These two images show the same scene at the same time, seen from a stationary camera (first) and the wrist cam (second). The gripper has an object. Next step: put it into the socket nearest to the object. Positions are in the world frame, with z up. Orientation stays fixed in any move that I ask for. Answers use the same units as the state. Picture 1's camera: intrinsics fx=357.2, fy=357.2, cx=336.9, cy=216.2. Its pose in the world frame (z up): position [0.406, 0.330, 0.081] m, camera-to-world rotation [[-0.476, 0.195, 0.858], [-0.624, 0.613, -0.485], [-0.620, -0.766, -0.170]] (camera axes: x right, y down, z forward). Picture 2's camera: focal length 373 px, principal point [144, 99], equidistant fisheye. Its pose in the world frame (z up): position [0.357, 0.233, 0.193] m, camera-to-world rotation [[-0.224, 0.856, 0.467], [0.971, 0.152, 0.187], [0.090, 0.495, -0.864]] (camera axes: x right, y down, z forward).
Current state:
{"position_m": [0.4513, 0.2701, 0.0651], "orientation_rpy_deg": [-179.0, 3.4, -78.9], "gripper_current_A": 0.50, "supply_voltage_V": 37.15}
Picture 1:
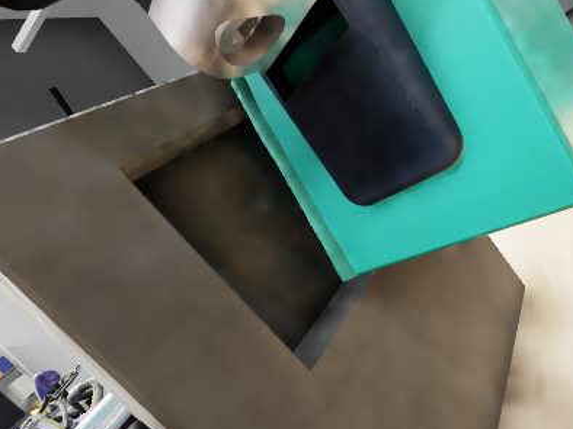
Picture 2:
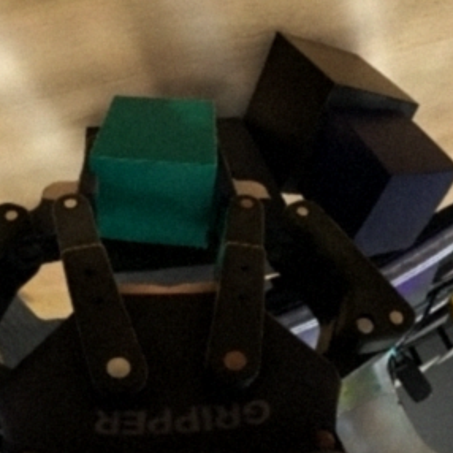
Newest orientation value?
[-179.0, 3.4, -78.9]
